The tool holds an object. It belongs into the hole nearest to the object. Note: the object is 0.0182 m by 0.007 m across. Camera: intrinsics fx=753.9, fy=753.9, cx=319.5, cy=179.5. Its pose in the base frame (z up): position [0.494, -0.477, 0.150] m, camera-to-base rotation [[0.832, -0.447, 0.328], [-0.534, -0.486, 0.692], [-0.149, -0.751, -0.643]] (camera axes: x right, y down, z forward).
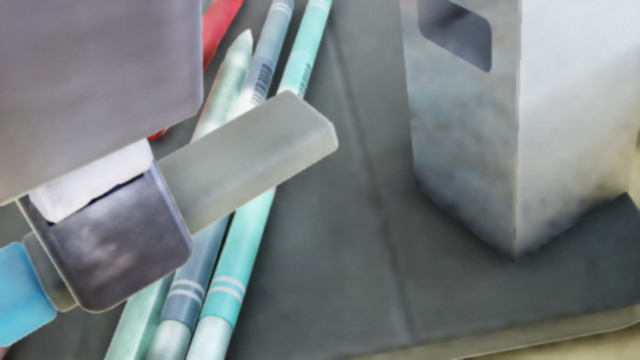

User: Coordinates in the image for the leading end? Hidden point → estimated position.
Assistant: [314, 116]

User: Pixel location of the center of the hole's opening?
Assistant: [452, 28]

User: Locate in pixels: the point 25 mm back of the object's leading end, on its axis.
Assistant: [208, 177]

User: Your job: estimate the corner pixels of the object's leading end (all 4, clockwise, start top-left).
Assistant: [288, 84], [335, 122], [342, 149], [296, 110]

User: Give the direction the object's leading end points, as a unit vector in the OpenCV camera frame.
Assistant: [0.82, -0.50, 0.27]

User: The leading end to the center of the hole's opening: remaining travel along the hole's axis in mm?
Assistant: 33 mm

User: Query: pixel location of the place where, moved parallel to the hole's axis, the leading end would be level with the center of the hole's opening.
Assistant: [441, 52]

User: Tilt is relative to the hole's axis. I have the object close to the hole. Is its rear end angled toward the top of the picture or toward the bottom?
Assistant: Bottom

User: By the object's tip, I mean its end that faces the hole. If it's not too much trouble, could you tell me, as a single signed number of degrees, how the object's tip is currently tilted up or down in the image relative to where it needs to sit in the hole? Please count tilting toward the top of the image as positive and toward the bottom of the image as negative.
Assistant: +3°

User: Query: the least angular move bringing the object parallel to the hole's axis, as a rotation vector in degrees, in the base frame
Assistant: [0, 5, 1]

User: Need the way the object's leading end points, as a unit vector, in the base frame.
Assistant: [1.00, -0.01, 0.08]

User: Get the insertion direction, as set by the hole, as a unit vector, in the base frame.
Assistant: [1.00, 0.00, 0.00]

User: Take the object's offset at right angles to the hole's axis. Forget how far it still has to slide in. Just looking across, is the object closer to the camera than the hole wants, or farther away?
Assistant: farther away

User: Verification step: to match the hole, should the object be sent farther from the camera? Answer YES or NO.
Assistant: NO

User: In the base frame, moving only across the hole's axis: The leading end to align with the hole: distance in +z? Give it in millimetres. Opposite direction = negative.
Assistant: 8

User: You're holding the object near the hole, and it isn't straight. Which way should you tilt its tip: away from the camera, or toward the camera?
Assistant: away

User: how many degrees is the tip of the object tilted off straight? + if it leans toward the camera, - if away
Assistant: +3°

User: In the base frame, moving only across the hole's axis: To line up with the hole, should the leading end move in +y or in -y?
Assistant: -y

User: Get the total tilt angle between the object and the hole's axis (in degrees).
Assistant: 5
